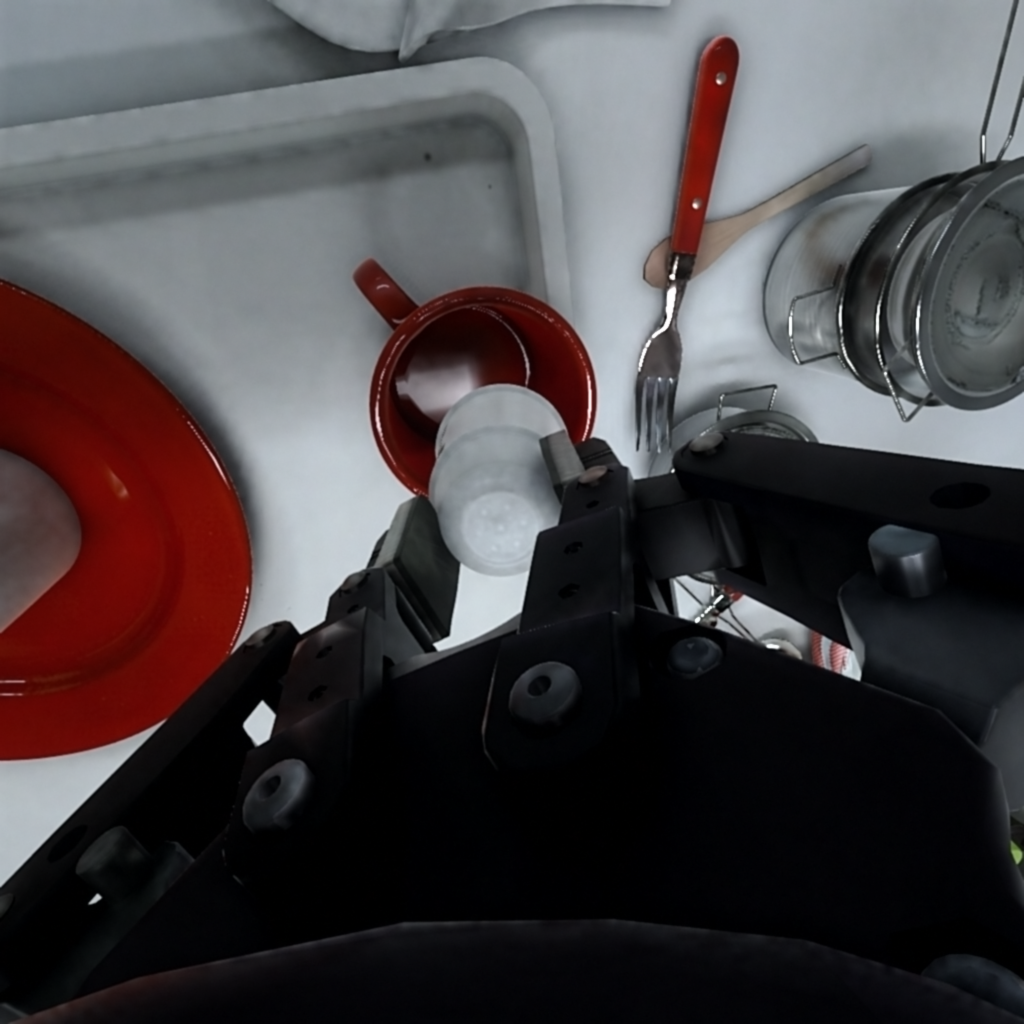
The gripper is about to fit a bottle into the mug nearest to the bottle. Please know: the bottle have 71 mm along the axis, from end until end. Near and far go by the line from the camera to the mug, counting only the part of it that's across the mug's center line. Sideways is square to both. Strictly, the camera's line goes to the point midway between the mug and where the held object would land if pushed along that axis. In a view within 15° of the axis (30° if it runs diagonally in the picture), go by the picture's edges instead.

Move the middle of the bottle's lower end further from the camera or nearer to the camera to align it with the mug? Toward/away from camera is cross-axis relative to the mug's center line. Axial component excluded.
Nearer
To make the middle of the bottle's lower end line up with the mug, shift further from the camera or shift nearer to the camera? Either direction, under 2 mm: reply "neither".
Nearer
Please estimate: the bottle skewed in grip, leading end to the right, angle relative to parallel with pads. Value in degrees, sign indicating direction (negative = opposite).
0.0
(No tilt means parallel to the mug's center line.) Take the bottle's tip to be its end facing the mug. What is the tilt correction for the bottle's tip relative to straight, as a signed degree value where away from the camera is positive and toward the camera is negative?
-7.3°
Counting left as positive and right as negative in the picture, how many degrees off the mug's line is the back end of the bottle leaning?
7.3°
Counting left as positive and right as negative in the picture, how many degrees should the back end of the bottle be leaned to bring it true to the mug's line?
-7.3°
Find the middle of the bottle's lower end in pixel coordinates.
(502, 451)
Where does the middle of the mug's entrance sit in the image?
(488, 410)
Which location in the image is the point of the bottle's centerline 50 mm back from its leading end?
(501, 499)
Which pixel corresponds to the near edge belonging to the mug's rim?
(434, 317)
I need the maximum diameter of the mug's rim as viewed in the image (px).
206 px
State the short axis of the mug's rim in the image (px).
199 px
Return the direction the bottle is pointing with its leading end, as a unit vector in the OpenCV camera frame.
[-0.01, -0.35, 0.94]
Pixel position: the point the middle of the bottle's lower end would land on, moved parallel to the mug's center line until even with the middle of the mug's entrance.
(487, 424)
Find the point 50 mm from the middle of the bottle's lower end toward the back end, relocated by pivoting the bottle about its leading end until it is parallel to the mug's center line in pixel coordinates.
(533, 506)
